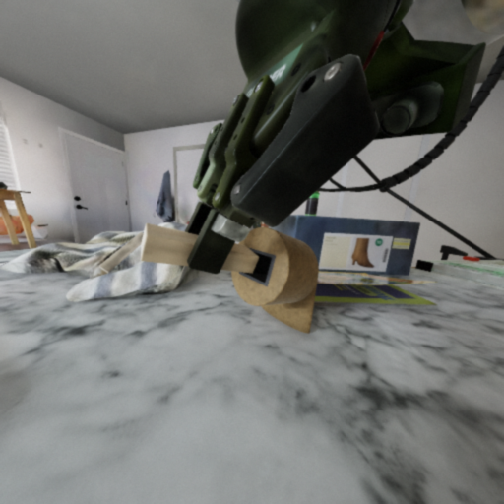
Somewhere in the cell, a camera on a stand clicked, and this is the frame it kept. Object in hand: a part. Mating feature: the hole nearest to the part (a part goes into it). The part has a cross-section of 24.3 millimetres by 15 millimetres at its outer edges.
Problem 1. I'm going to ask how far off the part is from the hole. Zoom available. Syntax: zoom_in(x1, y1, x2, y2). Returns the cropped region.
zoom_in(100, 170, 280, 350)
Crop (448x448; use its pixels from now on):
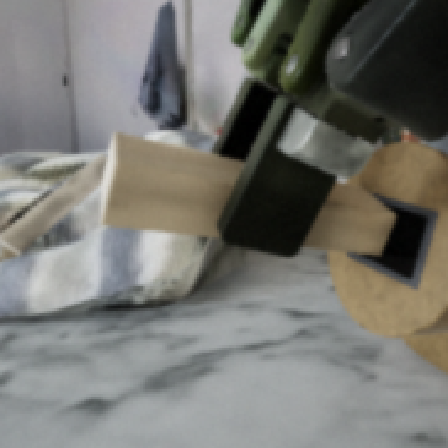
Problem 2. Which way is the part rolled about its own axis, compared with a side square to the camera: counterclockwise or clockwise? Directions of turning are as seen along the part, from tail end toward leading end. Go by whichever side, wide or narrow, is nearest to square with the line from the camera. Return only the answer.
clockwise
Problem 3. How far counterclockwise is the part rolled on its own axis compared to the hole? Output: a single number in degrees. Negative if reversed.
-13
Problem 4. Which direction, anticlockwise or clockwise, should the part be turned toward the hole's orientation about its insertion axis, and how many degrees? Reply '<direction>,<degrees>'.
anticlockwise,13
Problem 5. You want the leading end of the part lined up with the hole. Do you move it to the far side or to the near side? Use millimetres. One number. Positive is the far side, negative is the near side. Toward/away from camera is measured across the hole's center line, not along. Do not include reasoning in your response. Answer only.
-5.6
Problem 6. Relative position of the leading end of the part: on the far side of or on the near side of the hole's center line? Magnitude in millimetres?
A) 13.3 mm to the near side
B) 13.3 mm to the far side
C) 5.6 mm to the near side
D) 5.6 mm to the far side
D
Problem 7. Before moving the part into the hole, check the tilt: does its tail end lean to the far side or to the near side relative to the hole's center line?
far side
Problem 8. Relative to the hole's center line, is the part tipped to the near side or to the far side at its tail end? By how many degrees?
7° to the far side
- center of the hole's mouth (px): [387, 235]
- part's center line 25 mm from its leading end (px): [306, 208]
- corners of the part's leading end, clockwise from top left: [362, 186], [398, 215], [381, 256], [348, 223]
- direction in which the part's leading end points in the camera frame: [0.79, 0.16, 0.59]
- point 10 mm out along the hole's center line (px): [366, 232]
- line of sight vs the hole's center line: 44°
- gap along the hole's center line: 3.3 mm
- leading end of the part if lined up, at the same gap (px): [380, 234]
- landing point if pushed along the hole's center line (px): [378, 221]
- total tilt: 7°
